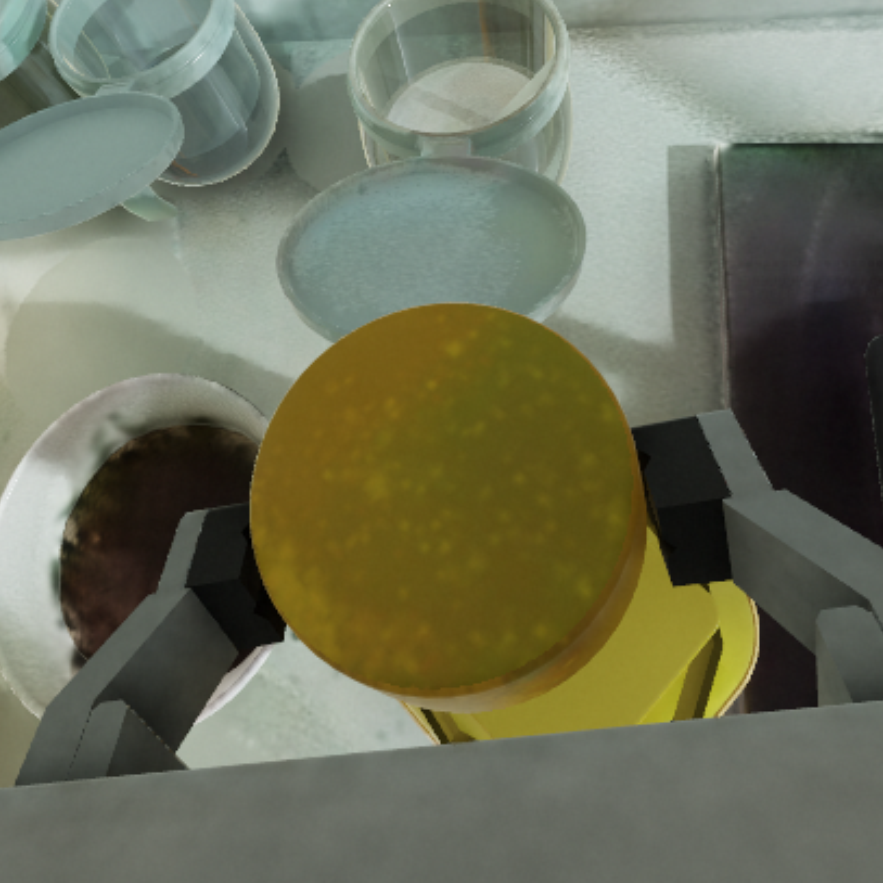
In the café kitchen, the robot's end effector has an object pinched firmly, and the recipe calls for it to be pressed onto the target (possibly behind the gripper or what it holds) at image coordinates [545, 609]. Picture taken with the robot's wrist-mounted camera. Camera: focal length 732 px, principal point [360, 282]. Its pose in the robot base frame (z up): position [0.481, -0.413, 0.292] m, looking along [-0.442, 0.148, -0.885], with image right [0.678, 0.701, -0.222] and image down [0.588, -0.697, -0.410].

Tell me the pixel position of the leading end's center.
[456, 508]
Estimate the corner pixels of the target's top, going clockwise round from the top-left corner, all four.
[531, 434], [735, 612], [562, 823], [373, 607]
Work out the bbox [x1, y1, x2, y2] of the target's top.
[373, 434, 735, 823]
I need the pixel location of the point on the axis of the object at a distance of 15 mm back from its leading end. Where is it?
[434, 479]
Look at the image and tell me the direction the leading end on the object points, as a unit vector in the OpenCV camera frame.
[0.34, 0.54, 0.77]
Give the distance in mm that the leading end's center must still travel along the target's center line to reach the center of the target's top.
Can't tell exactly from nearly end-on: roughly 4 to 19 mm. A side view would settle it.
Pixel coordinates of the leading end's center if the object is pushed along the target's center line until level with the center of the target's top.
[460, 513]
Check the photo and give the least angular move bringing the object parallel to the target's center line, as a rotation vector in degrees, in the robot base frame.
[2, 12, 0]
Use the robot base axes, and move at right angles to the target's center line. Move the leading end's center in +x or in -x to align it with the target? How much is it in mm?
+x, 21.0 mm
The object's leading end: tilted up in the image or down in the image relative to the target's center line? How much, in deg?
Down, 9.7°
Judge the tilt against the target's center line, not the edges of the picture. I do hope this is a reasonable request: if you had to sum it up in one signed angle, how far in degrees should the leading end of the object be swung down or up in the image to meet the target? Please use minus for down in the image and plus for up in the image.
+9.7°
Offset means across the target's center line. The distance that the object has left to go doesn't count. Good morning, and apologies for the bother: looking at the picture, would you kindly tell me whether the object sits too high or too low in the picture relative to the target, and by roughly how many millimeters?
Too high, by 16.1 mm
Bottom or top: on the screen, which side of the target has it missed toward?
top
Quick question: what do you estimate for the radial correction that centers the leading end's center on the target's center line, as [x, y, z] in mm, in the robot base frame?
[21.0, -1.5, 0.0]
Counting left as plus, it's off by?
13.5 mm
